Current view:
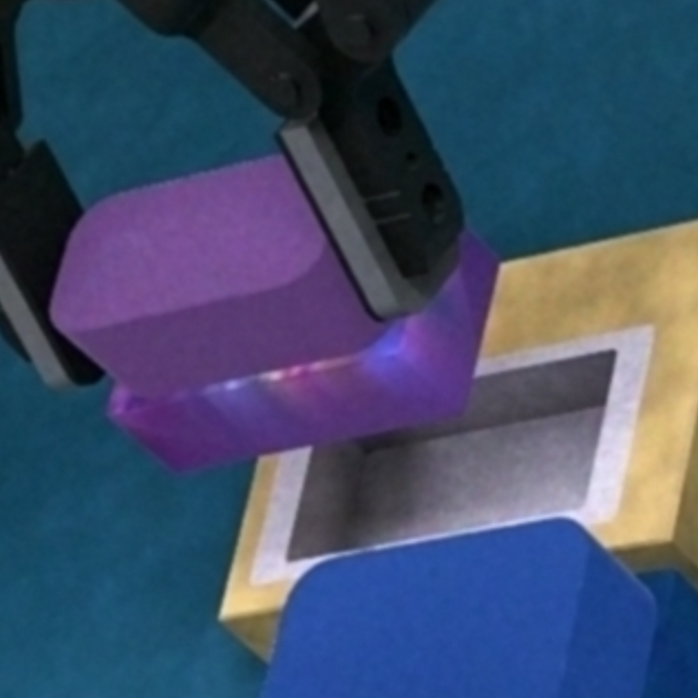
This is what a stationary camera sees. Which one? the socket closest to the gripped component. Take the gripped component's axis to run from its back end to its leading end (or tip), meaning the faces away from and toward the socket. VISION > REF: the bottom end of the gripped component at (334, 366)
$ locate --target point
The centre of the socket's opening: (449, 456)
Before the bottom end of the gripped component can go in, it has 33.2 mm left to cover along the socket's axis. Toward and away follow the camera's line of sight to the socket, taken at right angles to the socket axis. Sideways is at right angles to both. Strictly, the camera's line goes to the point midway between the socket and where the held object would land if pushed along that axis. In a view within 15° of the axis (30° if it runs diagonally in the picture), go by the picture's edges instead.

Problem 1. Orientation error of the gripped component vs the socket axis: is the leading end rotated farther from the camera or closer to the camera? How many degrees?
1° closer
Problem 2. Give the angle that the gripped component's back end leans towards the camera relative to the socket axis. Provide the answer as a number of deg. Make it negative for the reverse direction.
-1
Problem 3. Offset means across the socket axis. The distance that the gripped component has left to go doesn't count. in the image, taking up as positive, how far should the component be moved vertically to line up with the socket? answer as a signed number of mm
+2.4 mm
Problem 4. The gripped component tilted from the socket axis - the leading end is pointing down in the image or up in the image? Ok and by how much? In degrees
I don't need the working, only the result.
1° up
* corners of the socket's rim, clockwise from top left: (321, 408), (618, 347), (584, 508), (283, 563)
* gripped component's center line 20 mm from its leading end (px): (263, 302)
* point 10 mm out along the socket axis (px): (417, 426)
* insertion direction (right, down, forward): [0.56, 0.49, 0.67]
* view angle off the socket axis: 49°
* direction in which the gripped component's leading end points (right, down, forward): [0.57, 0.49, 0.66]
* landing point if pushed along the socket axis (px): (443, 470)
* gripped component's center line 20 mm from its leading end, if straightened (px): (265, 301)
